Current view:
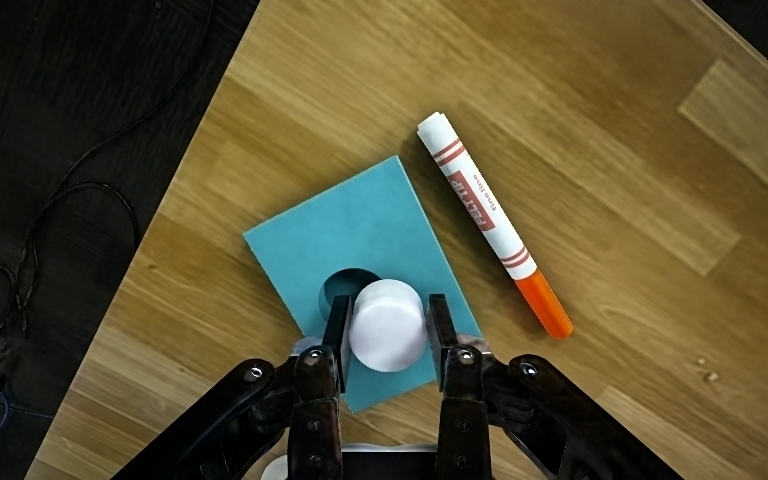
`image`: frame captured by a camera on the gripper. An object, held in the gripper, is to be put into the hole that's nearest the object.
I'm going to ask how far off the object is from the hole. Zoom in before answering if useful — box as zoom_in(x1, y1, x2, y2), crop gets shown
zoom_in(270, 190, 490, 410)
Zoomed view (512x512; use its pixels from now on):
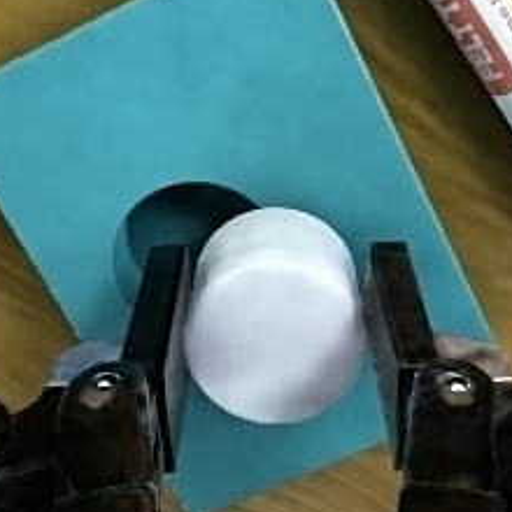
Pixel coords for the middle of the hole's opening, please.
(197, 262)
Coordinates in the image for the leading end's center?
(275, 282)
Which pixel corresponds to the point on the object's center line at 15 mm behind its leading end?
(275, 318)
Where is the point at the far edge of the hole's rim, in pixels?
(190, 338)
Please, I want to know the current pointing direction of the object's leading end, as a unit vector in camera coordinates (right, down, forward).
[0.02, -0.25, 0.97]
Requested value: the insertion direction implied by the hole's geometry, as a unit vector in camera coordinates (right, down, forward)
[0.01, -0.26, 0.97]
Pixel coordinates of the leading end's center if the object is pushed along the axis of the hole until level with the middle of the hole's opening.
(275, 280)
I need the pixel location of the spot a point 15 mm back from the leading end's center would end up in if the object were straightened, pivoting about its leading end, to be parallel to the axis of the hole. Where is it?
(275, 318)
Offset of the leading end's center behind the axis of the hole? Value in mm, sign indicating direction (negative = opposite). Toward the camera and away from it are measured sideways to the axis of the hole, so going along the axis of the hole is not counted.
2.3
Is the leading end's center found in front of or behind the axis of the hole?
behind
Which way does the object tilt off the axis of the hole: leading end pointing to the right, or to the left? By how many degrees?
0.4° right
